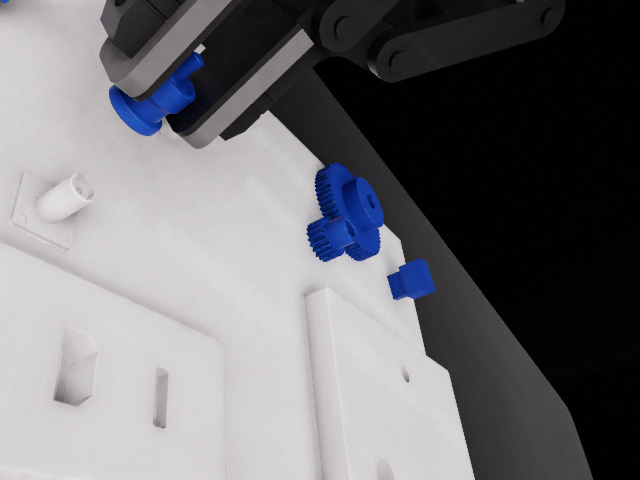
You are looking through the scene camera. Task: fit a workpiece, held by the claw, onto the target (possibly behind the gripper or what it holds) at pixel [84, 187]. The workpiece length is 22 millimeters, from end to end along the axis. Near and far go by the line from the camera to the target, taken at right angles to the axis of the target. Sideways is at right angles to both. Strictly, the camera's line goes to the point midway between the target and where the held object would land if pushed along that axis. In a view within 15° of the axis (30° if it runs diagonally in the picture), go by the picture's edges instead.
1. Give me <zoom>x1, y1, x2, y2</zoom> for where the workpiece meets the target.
<zoom>0, 0, 300, 300</zoom>
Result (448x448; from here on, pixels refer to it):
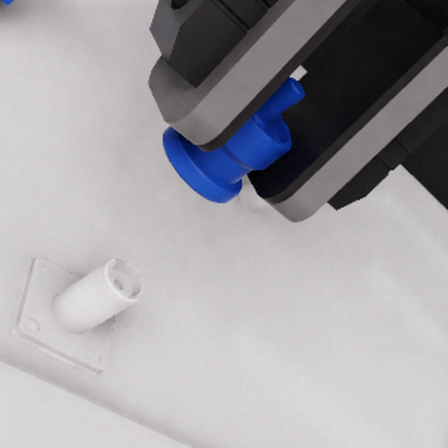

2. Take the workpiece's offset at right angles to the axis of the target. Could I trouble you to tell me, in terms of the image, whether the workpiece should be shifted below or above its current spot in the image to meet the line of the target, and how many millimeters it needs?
Below, 9.0 mm

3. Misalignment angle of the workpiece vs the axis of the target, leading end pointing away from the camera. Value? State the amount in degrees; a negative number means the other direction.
-9

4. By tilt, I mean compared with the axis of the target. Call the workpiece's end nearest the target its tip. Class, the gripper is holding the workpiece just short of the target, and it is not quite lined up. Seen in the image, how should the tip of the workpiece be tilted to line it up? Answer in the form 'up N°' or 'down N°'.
up 5°

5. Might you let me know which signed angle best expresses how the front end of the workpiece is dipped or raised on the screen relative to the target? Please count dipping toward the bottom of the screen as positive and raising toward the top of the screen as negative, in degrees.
+5°

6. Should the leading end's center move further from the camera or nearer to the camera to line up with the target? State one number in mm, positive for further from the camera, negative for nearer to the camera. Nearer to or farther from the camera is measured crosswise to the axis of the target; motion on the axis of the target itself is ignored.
+2.0

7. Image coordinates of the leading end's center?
(195, 167)

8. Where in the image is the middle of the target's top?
(126, 279)

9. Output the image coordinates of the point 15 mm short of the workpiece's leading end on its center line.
(265, 111)

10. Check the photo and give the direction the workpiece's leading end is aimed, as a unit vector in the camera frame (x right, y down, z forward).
[-0.81, 0.51, 0.28]

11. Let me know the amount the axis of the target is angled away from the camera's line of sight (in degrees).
49

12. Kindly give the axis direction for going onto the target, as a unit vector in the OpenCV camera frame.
[-0.84, 0.38, 0.40]

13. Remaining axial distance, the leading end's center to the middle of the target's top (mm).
26.7 mm

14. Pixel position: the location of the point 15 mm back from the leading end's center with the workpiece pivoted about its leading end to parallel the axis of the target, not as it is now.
(265, 121)

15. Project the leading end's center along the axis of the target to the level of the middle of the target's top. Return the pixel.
(86, 240)
